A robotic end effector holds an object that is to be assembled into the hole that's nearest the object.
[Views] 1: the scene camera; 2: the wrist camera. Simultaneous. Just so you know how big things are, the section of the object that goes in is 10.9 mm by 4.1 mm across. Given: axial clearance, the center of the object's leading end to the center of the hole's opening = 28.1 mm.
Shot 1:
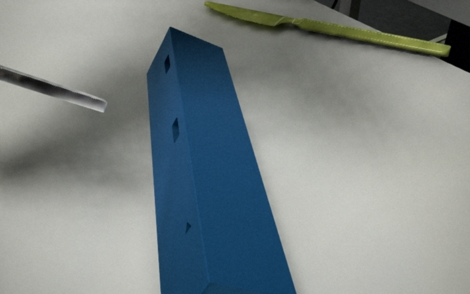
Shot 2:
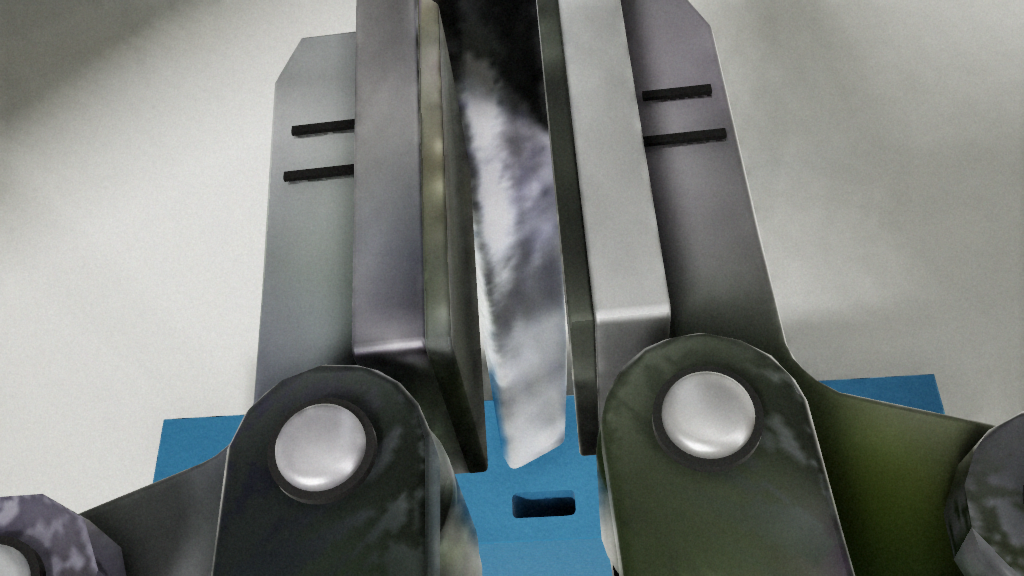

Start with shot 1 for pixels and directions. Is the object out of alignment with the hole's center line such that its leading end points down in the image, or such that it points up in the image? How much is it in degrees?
0 deg
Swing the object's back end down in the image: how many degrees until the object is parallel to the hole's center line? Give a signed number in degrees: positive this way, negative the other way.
0
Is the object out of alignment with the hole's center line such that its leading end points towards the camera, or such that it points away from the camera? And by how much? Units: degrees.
towards, 1 deg
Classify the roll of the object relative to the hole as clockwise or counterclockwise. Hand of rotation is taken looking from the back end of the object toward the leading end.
counterclockwise
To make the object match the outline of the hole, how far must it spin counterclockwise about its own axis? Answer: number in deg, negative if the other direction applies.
-27
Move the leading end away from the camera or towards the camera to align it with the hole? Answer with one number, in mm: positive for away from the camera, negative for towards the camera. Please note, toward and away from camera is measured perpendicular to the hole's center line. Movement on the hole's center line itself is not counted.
+0.3
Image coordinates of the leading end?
(105, 106)
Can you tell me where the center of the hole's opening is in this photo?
(175, 130)
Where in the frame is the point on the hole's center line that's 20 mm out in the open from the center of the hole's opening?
(125, 113)
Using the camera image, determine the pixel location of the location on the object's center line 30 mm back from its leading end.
(19, 78)
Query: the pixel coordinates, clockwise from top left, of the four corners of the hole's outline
(177, 116), (179, 134), (173, 144), (171, 125)
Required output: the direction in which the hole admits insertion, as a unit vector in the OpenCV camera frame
[0.87, 0.29, 0.41]
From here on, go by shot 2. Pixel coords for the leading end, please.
(533, 447)
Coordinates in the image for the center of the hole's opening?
(543, 503)
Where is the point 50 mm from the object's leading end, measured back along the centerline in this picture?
(512, 281)
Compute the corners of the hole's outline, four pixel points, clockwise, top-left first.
(511, 492), (574, 489), (576, 515), (512, 518)
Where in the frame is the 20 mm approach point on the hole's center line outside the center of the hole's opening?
(537, 464)
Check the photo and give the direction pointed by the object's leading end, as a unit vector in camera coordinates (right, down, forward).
[0.07, 0.54, 0.84]
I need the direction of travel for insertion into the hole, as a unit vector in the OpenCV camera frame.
[0.08, 0.52, 0.85]
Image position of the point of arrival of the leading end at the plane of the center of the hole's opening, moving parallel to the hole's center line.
(543, 506)
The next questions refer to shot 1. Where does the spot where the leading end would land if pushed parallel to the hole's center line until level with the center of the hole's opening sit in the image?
(176, 129)
